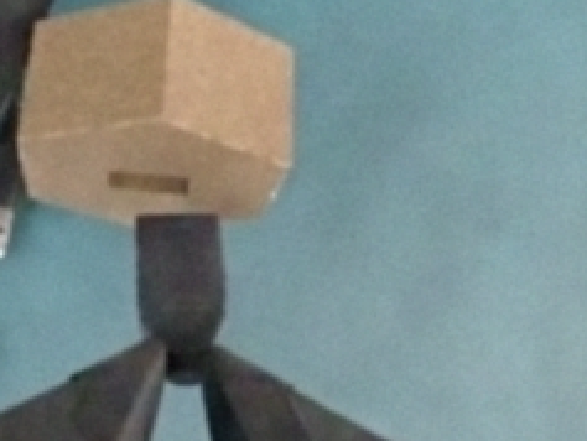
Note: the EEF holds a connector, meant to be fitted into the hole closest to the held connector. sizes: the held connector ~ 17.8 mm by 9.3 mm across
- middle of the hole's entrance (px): (149, 183)
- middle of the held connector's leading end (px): (176, 223)
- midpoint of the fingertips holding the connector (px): (184, 359)
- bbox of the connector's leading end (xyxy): [133, 210, 220, 236]
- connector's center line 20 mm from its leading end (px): (181, 310)
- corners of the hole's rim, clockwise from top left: (107, 170), (195, 179), (189, 195), (106, 187)
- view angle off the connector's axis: 57.1 degrees
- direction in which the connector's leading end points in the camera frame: [-0.06, -0.85, 0.53]
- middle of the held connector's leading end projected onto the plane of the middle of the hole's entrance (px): (179, 175)

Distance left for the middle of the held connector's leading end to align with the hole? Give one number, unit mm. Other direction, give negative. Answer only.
6.3

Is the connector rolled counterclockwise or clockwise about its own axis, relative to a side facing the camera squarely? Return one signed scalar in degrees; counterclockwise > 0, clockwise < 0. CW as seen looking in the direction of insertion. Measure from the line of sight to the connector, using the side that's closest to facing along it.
-5.2

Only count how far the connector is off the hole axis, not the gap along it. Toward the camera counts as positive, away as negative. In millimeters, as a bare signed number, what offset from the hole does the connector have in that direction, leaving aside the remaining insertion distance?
5.6

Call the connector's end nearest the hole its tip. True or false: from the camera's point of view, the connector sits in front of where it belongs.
True

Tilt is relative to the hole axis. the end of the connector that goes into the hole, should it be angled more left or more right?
right

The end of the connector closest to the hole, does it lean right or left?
It leans left.

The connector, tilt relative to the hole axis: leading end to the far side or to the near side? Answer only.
far side

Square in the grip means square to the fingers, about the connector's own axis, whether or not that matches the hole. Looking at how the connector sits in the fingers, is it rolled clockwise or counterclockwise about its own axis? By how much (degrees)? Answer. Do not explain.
2.5 degrees clockwise
